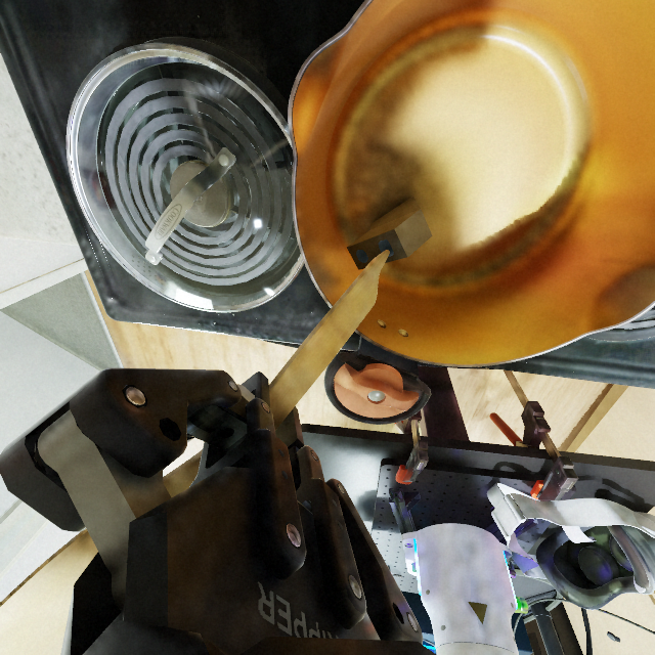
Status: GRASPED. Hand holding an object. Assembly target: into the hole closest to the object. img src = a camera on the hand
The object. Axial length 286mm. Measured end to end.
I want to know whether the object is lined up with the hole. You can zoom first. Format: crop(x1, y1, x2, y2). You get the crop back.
crop(340, 190, 450, 300)
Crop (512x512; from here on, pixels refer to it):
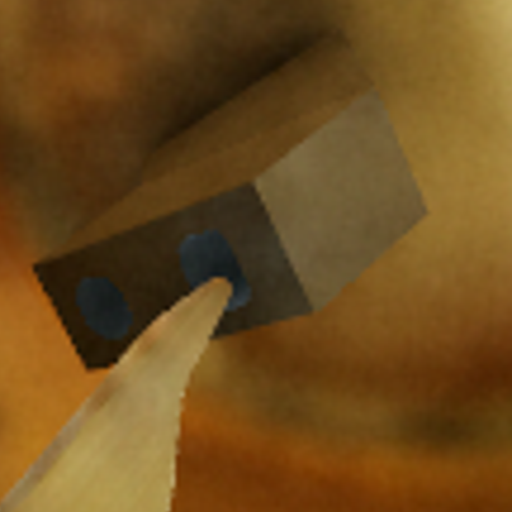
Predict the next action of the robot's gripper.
Tilt the object's tail end 7.6° toward the top of the picture and 4.9° away from the viewer, pivoting on its leading end. Move the object 3 mm toward the top of the picture and 4 mm away from the viewer. Then guide it straight in.
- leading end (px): (219,286)
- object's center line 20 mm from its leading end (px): (162,356)
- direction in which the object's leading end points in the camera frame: [0.55, -0.67, 0.50]
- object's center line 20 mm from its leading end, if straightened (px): (145,348)
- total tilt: 9.0°
